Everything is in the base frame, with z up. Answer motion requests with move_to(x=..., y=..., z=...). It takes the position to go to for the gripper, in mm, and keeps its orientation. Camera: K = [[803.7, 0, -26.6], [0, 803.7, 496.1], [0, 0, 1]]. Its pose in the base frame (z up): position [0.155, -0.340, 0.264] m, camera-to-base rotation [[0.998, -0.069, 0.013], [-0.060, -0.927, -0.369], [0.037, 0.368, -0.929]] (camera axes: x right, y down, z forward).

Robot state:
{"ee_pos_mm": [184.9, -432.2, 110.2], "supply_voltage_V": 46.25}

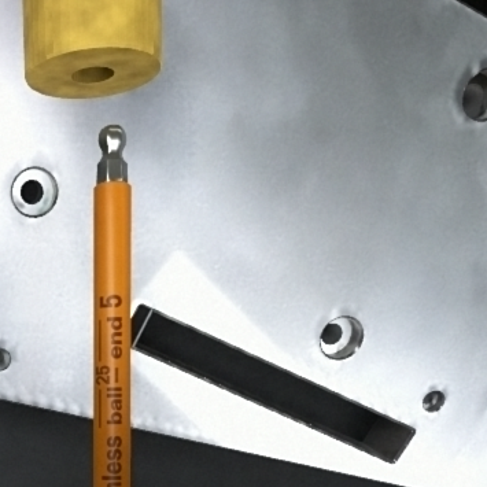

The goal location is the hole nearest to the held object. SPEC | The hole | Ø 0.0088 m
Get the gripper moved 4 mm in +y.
move_to(x=184.9, y=-428.2, z=110.2)
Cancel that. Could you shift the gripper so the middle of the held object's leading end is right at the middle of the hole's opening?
move_to(x=181.5, y=-422.0, z=106.9)
